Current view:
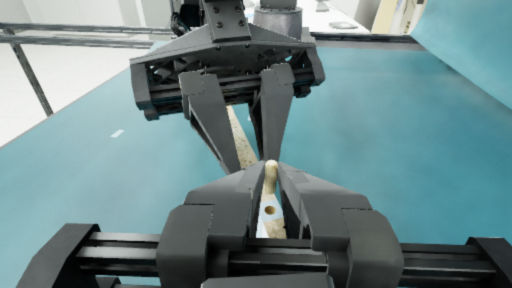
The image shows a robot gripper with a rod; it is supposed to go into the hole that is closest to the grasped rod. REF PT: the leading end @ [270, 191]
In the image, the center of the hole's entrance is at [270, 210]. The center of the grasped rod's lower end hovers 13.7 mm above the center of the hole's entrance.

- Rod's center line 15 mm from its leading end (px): [271, 174]
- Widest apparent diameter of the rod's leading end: 12 px
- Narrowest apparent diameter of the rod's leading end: 8 px
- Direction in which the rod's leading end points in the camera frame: [-0.01, 0.81, 0.59]
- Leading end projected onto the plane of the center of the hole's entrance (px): [269, 204]
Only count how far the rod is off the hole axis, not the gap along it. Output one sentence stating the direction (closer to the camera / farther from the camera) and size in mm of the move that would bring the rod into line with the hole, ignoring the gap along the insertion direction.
Move it 4.8 mm closer to the camera.
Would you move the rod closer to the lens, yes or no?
Yes
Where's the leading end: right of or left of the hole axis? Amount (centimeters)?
0.06 cm left
